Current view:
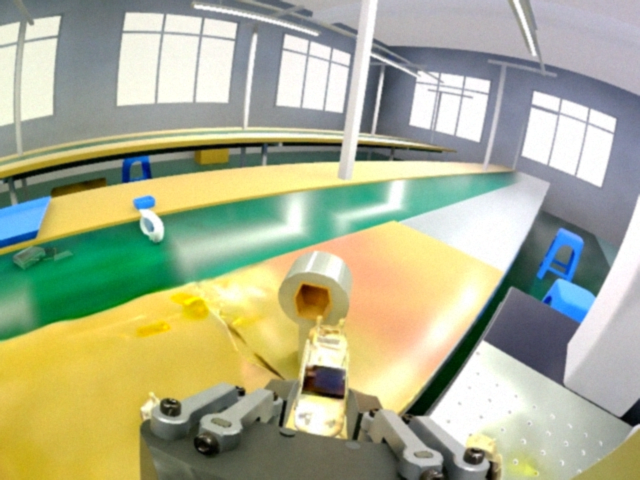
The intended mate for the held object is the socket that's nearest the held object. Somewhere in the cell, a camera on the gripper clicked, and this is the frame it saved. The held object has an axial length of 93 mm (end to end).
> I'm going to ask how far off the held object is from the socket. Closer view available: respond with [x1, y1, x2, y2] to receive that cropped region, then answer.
[230, 210, 500, 480]
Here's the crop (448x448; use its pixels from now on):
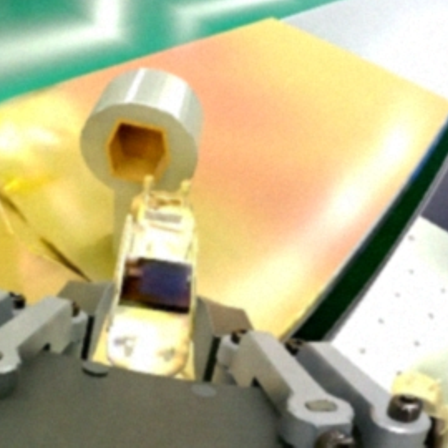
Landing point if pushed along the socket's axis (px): [171, 163]
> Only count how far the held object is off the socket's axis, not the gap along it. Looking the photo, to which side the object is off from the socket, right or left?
Right
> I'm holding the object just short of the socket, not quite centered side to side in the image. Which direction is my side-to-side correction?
Leftward.
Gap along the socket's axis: 22.5 mm
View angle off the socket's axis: 39°
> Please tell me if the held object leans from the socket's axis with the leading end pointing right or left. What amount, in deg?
Left, 6°
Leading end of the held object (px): [164, 192]
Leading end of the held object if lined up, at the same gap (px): [127, 182]
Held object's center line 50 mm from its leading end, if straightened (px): [142, 275]
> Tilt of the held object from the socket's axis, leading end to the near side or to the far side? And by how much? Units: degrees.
0°
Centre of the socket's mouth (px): [137, 153]
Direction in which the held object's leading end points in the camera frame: [0.09, -0.44, 0.89]
